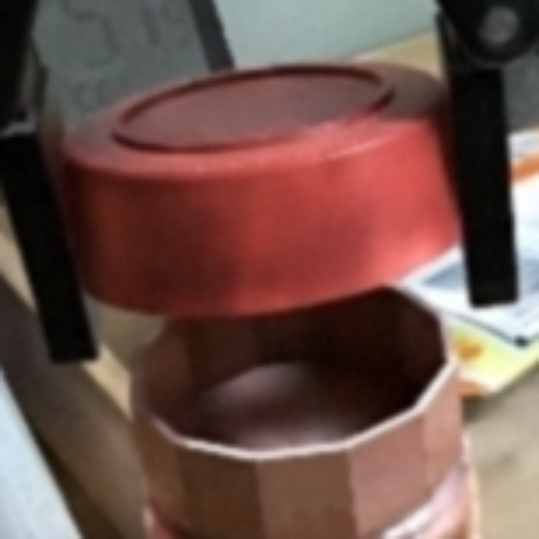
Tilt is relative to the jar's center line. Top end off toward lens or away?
away
